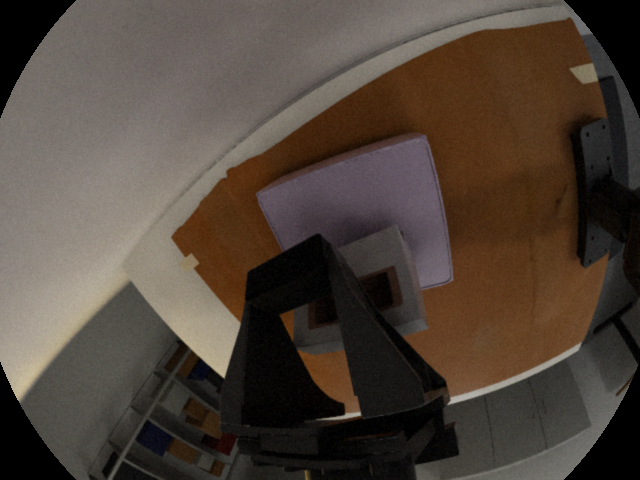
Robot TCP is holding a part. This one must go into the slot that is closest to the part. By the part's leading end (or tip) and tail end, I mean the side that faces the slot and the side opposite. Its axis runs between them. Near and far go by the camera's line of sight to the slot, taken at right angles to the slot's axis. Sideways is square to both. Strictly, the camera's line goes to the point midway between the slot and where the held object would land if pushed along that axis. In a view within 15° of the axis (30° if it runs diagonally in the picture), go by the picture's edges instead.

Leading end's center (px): (308, 288)
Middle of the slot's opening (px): (350, 299)
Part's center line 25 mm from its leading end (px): (279, 268)
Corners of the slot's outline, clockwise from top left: (314, 295), (386, 271), (393, 303), (315, 325)
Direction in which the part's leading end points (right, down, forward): [0.55, 0.53, 0.65]
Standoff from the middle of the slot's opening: 25.9 mm
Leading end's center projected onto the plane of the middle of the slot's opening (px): (332, 304)
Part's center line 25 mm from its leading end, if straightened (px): (280, 268)
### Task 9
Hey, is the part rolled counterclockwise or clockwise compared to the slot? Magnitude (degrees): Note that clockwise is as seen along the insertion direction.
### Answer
Counterclockwise, 5°
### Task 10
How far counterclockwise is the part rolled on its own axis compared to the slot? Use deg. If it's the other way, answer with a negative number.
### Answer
5
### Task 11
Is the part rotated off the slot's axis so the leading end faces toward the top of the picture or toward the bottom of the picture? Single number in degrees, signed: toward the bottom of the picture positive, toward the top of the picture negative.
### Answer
-1
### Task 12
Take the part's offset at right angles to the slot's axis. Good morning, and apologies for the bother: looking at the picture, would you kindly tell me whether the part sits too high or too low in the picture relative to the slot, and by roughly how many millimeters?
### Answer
Too low, by 9.3 mm
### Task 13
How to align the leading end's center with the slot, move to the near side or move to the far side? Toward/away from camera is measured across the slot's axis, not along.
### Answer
Near side
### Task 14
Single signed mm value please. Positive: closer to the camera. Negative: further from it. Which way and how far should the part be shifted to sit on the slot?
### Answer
9.5
